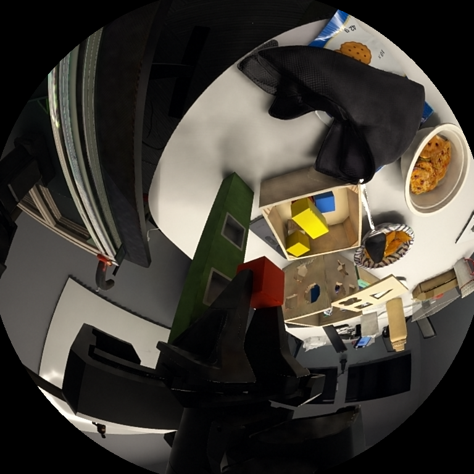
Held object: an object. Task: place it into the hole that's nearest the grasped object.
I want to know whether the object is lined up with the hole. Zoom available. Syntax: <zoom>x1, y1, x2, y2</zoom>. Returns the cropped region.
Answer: <zoom>170, 220, 280, 330</zoom>
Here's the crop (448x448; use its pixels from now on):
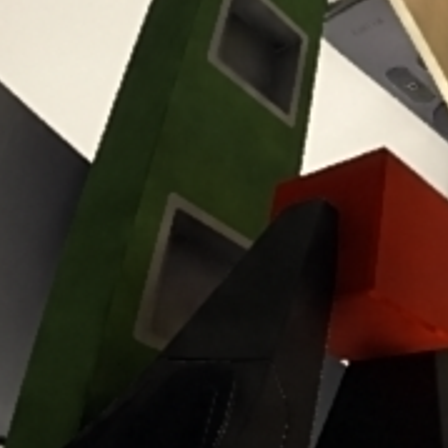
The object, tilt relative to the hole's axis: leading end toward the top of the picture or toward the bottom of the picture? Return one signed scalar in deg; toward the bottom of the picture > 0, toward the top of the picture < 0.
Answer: 2
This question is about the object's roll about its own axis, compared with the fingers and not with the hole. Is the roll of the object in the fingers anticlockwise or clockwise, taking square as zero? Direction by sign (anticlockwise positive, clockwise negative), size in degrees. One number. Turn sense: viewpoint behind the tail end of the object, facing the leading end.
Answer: -1
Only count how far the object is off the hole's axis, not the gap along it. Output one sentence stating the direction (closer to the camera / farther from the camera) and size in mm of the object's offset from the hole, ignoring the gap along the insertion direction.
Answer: The object is 2 mm farther from the camera.
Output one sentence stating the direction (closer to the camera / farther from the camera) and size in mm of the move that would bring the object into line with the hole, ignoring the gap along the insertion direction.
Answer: Move it 2 mm closer to the camera.
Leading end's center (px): (310, 275)
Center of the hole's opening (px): (209, 292)
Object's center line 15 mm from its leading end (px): (371, 261)
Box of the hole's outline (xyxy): [144, 205, 263, 373]
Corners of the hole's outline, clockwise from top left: (176, 205), (263, 259), (242, 373), (144, 330)
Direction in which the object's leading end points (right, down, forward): [-0.71, 0.35, 0.61]
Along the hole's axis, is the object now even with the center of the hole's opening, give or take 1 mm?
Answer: No
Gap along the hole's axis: 27 mm
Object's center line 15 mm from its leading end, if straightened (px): (373, 263)
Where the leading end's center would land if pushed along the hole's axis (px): (215, 291)
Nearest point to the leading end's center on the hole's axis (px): (305, 276)
